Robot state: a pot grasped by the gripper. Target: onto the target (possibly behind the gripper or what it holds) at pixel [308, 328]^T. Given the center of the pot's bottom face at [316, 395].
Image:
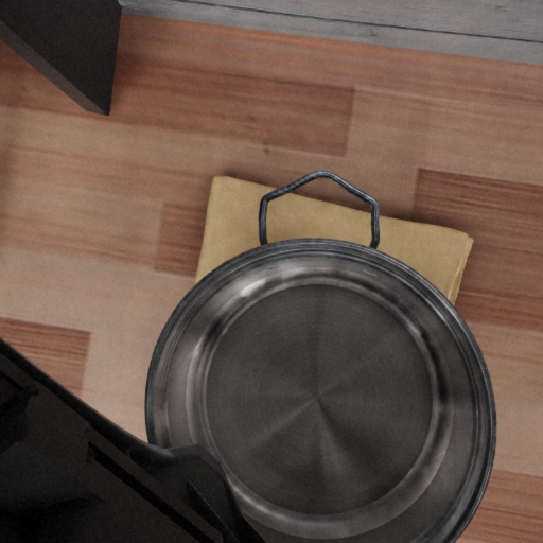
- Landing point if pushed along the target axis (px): [313, 374]
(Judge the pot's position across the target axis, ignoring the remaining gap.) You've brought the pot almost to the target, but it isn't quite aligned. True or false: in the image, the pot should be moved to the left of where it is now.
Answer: True
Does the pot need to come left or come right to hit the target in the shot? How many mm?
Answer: Left, 2 mm
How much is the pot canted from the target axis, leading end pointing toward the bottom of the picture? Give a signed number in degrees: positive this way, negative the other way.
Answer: 5.6
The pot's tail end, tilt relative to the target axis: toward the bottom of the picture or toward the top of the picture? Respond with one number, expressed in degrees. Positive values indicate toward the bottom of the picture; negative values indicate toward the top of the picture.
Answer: -5.6
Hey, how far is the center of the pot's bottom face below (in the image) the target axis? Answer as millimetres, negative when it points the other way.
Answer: 19
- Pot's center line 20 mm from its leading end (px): [315, 403]
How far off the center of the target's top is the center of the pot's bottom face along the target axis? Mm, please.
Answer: Unclear when looking along the axis: probably 19 to 43 mm. A look from the side would help.
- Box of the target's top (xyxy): [154, 171, 469, 488]
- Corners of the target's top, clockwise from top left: [218, 171], [469, 234], [403, 488], [154, 420]
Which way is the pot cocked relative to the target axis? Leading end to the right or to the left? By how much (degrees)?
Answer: Right, 2.6°
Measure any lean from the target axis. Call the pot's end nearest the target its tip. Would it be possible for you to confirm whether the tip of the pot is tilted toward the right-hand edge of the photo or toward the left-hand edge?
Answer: It is tilted toward the right-hand edge.
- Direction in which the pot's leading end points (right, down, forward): [0.10, 0.10, 0.99]
